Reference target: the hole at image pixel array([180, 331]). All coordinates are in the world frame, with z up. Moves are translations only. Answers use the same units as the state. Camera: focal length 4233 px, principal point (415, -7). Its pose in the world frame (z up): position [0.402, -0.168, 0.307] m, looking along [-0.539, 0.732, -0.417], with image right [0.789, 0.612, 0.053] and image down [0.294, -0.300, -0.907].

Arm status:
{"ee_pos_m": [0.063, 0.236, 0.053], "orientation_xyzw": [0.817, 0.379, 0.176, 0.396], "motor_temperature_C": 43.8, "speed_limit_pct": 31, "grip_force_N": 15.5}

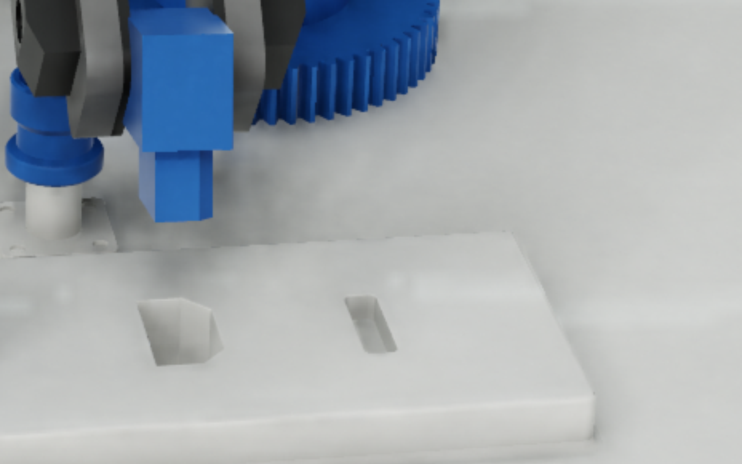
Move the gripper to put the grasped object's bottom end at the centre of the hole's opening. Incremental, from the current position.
[-0.005, 0.009, -0.025]
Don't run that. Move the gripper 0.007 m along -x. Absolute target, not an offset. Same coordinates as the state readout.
[0.056, 0.236, 0.053]
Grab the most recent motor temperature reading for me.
43.8 C
